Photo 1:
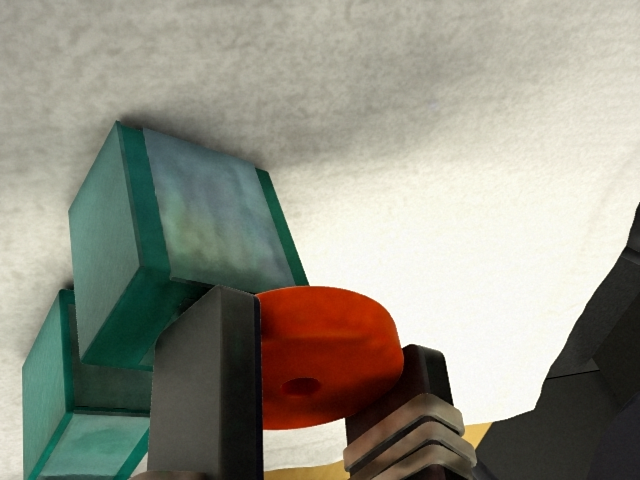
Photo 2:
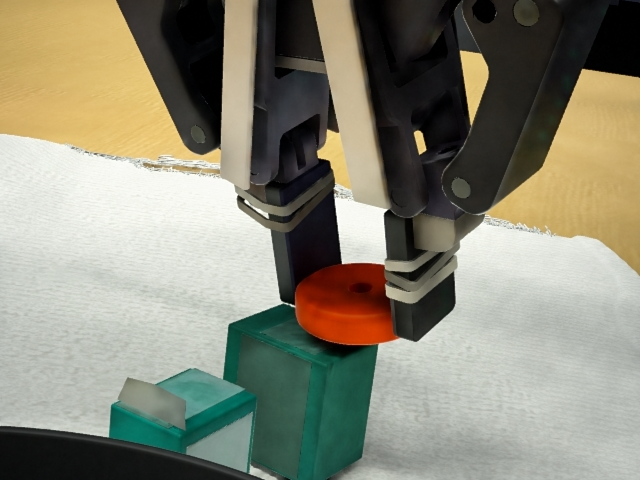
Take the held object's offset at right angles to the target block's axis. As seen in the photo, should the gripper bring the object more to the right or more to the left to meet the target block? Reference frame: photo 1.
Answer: It should bring it more to the left.
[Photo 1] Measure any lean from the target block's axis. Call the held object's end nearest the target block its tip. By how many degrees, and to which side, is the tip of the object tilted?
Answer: 8° to the right
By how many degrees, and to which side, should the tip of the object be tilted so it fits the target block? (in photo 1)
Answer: 8° to the left
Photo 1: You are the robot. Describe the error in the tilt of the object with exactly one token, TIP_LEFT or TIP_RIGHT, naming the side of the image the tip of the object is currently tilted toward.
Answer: TIP_RIGHT
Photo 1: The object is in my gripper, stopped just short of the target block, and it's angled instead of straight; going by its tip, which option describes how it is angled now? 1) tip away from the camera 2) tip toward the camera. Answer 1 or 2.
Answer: 2
